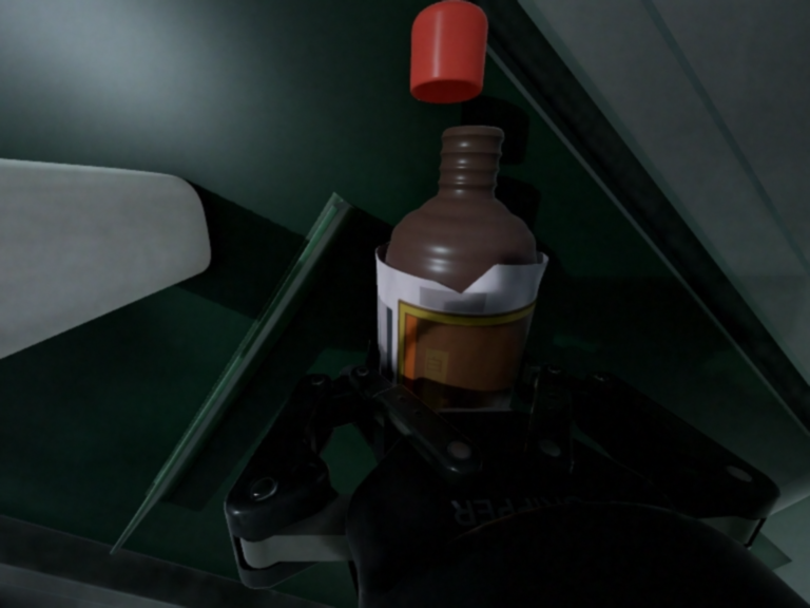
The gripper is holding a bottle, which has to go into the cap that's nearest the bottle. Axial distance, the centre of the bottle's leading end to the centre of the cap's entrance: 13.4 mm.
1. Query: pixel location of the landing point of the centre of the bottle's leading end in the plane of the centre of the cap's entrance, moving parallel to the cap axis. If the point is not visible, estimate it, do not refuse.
[477, 87]

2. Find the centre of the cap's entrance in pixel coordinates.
[445, 92]

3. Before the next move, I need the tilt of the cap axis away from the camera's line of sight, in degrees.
74

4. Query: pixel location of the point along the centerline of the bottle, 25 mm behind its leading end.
[465, 199]

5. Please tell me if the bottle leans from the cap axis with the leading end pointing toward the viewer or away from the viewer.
Toward

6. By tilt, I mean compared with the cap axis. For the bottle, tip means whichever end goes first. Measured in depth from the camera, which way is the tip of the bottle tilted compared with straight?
Toward the camera

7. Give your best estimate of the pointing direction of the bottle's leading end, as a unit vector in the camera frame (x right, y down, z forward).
[0.03, -0.90, -0.42]

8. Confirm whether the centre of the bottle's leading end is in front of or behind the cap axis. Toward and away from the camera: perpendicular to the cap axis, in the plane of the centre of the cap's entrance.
In front

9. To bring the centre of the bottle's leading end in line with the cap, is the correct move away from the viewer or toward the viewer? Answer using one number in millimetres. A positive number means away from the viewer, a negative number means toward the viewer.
+3.8

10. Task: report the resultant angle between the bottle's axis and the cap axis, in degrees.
2
